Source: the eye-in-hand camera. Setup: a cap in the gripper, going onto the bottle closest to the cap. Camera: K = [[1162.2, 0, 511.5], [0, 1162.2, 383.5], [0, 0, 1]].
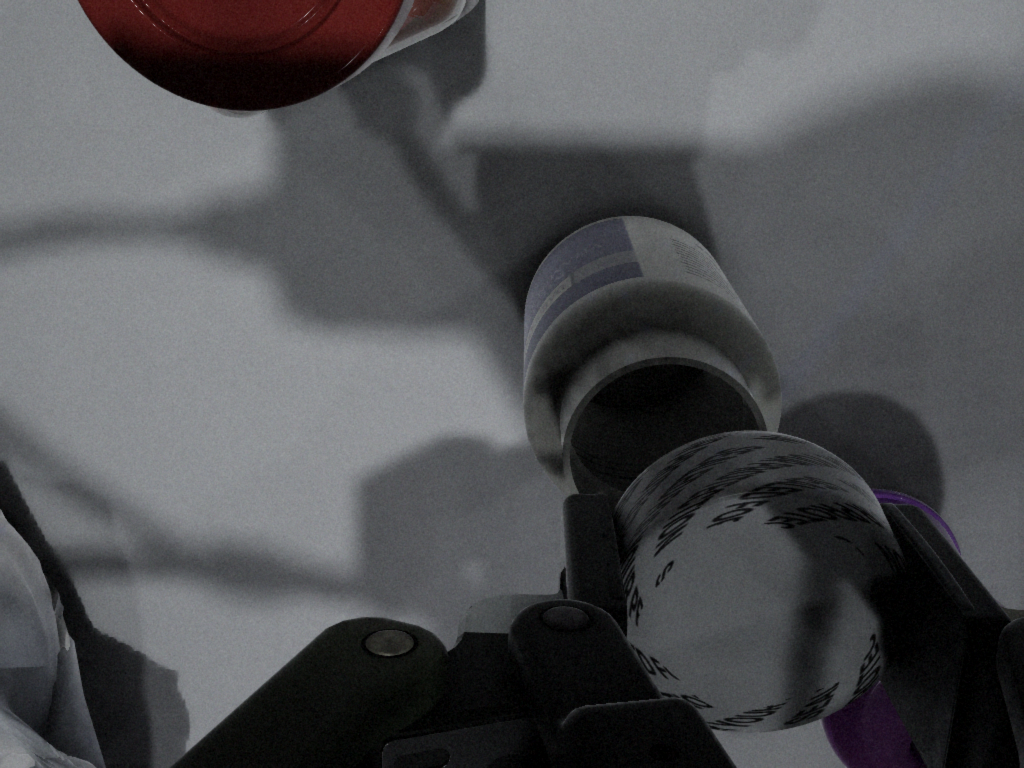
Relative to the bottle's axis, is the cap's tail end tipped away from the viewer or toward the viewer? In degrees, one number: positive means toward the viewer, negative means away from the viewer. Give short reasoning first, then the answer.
If it were straight, the cap would be seen about 29° from end-on
It's seen about 35° from end-on
Its tail end leans 35 - 29 = 6° away from the viewer, so its leading end points toward the viewer
Answer: -6
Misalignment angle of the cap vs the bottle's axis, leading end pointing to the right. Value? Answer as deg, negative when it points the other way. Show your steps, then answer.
Leading end at (740, 548)
10 mm back along its center line: (751, 590)
If it were straight, that would be at (753, 583)
The difference has a component of 3.6 px to the left
At about 7.54 px/mm, that's 3.6 / 7.54 = 0.5 mm
Its tail end leans asin(0.5 / 10) = 3° that way, so its leading end points to the right
Answer: +3
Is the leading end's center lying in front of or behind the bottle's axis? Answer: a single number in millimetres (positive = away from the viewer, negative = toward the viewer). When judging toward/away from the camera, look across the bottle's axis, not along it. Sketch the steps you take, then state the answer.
Leading end at (740, 548), bottle at (665, 454)
Gap along the axis ≈ 26.3 mm
Pushed straight on, it lands at (713, 472)
Its miss has a component of 30.7 px away from the viewer
Scale that way ≈ 5.61 px/mm
Offset = 30.7 / 5.61 = 5.5 mm
Answer: +5.5
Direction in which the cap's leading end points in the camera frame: [0.03, -0.44, 0.90]
